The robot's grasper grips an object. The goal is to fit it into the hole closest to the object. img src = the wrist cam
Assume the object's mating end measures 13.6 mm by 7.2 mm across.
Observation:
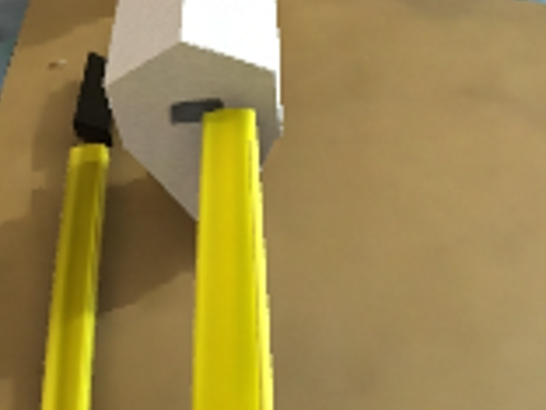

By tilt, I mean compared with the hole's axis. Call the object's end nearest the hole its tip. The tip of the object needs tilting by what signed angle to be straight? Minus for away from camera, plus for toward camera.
+10°
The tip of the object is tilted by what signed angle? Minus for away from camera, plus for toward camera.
-10°
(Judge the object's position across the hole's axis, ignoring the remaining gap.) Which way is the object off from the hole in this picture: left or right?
right
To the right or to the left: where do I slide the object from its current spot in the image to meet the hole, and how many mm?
To the left, 8.5 mm
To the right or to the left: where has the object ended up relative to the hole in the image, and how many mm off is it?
To the right, 8.5 mm
